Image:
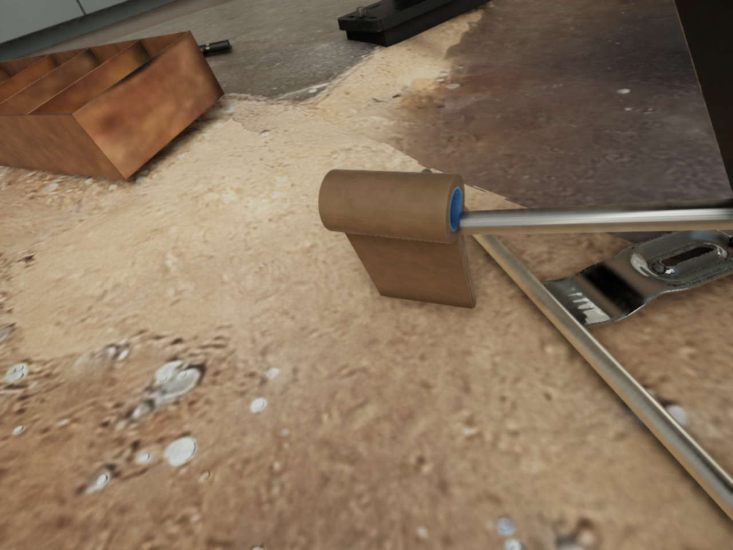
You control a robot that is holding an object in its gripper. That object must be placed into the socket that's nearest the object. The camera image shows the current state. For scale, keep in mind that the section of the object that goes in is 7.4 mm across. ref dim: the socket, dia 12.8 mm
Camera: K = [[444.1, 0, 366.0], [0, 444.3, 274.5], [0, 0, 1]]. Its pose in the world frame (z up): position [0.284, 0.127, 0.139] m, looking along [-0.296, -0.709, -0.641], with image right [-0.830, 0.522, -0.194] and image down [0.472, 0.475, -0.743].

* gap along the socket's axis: 1.6 mm
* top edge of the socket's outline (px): [457, 188]

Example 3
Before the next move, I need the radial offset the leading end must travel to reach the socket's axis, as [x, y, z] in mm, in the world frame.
[-2.2, -1.5, 3.4]

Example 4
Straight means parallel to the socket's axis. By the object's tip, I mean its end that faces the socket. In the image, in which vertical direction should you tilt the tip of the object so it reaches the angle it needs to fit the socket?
Up

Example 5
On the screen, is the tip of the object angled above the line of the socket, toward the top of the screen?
No

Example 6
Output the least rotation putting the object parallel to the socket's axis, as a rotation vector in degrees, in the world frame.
[-6, -4, 0]
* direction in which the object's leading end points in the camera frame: [-0.86, -0.03, 0.51]

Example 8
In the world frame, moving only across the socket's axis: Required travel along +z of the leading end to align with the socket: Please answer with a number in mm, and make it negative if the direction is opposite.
+3.4
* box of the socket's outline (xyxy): [449, 188, 461, 229]
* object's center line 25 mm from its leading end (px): [543, 220]
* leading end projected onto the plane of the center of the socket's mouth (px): [454, 222]
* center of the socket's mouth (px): [455, 209]
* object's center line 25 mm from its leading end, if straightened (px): [543, 230]

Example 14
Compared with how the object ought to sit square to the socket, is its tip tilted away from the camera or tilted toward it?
Away from the camera

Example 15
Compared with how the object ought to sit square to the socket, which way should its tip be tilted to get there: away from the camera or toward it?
Toward it

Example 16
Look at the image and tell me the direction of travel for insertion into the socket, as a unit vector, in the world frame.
[0.56, -0.83, 0.00]
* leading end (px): [459, 223]
